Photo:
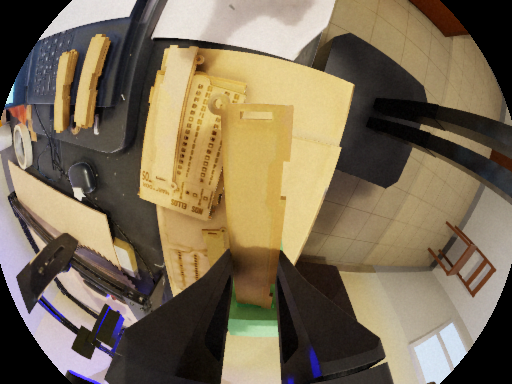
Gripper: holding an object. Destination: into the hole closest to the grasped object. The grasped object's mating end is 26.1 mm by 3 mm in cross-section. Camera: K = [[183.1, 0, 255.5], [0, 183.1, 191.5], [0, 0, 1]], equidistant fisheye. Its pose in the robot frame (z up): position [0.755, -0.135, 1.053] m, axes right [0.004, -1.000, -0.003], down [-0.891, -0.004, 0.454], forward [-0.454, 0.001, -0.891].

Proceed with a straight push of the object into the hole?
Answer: Not yet. Roll the object 11° counterclockwise, as seen from its tail end. Then push it straight in.
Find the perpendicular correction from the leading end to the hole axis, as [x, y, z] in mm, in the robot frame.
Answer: [0.0, -0.6, -0.4]
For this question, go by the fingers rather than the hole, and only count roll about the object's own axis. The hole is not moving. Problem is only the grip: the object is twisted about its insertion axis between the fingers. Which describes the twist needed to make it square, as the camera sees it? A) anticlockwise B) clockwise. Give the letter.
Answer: A
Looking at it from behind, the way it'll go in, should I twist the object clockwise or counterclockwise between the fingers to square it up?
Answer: counterclockwise
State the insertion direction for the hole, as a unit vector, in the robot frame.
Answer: [-1.00, 0.00, 0.00]
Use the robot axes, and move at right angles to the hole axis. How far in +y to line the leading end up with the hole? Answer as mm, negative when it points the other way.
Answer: -0.6
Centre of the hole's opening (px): (254, 304)
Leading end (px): (253, 304)
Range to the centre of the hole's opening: 14.7 cm
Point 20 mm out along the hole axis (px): (254, 291)
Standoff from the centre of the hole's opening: 0.7 mm
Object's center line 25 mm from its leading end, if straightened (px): (253, 287)
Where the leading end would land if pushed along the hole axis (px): (253, 304)
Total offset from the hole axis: 0.7 mm
